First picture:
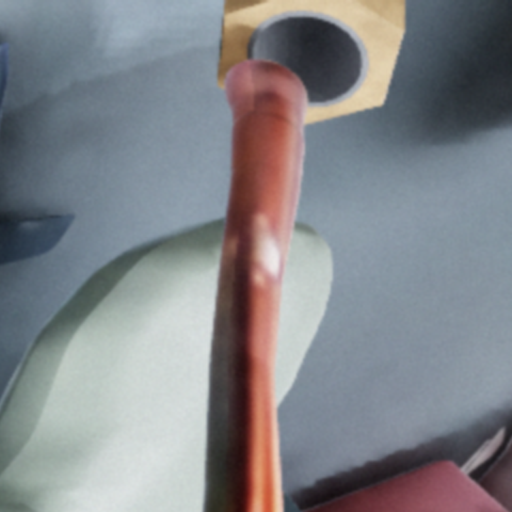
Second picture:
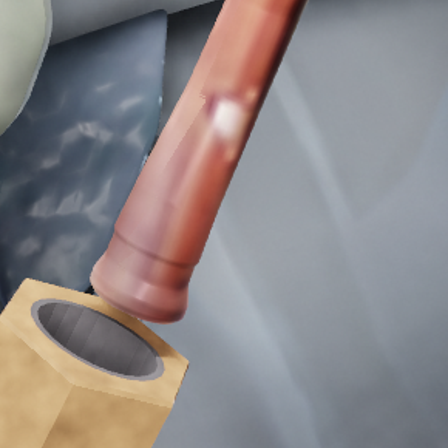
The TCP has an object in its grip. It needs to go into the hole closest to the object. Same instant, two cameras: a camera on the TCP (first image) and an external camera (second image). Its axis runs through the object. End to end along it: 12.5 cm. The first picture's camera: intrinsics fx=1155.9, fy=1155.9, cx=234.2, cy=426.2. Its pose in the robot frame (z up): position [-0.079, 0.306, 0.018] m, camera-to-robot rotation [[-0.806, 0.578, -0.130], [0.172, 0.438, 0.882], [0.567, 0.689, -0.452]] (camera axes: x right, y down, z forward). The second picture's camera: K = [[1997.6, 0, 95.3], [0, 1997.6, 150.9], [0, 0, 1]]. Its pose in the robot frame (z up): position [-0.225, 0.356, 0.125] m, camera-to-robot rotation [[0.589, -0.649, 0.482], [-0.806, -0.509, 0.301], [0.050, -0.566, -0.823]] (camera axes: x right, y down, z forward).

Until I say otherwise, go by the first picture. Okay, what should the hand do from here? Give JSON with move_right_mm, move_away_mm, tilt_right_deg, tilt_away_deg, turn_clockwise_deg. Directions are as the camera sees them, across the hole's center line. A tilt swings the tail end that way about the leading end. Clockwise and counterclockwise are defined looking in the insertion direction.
{"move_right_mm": 4.8, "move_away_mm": -0.2, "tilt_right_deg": -2, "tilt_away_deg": -4, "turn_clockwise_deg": 0}
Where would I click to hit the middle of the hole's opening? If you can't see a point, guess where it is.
(306, 61)
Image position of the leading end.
(265, 83)
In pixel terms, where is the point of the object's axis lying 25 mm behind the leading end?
(257, 263)
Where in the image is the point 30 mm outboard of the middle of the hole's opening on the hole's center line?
(293, 267)
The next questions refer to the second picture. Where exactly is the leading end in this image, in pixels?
(132, 306)
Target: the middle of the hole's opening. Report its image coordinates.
(97, 338)
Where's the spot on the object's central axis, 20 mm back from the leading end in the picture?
(197, 152)
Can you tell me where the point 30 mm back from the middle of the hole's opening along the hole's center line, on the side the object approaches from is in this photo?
(213, 110)
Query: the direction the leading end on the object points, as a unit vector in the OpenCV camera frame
[-0.35, 0.88, 0.32]
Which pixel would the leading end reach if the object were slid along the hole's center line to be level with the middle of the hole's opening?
(119, 332)
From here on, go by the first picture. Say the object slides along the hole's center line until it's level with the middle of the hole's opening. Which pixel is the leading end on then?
(267, 60)
